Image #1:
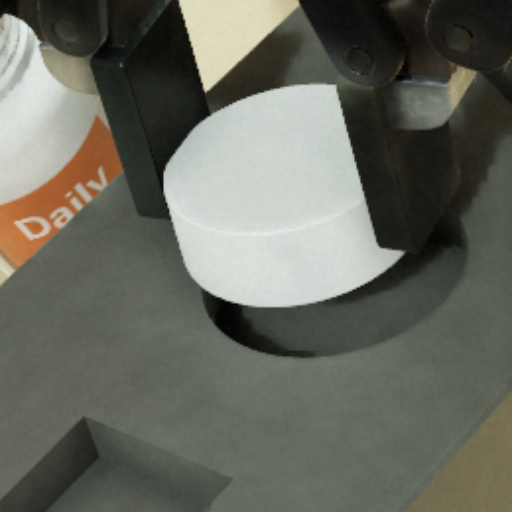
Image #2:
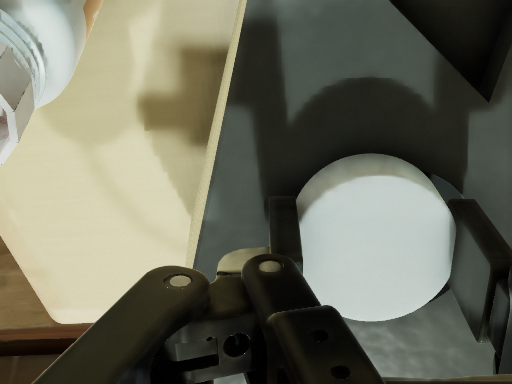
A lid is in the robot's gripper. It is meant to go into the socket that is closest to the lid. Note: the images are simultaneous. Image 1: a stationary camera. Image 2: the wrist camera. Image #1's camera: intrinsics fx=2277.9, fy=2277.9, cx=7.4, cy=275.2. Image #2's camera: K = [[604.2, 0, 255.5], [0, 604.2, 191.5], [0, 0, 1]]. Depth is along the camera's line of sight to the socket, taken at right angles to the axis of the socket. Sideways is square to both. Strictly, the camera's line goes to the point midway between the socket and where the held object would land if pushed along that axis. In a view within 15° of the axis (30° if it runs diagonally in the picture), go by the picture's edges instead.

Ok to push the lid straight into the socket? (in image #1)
Not yet. Shift the lid 0.36 cm to the right and 1.04 cm toward the viewer. Then guide it straight in.
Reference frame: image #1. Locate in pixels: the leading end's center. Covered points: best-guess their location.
(302, 228)
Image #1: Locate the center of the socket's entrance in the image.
(332, 264)
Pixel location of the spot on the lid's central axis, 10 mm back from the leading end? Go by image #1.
(290, 185)
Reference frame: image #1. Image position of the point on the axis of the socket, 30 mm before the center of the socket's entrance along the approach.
(297, 132)
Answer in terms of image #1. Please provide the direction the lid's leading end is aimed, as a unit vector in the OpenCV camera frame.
[0.28, 0.76, 0.58]
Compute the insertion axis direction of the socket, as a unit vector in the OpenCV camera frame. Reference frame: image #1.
[0.29, 0.75, 0.60]
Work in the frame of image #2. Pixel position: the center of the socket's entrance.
(393, 243)
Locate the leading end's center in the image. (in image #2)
(366, 225)
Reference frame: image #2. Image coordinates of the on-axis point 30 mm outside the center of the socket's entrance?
(415, 299)
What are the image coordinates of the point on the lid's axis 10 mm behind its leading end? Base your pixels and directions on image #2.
(371, 240)
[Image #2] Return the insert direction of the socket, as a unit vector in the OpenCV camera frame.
[0.03, -0.39, 0.92]
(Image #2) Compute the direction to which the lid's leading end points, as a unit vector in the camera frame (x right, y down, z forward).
[0.04, -0.36, 0.93]
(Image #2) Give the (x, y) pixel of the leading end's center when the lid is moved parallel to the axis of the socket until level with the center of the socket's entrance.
(365, 223)
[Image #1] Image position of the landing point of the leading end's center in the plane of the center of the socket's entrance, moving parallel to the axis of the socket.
(303, 235)
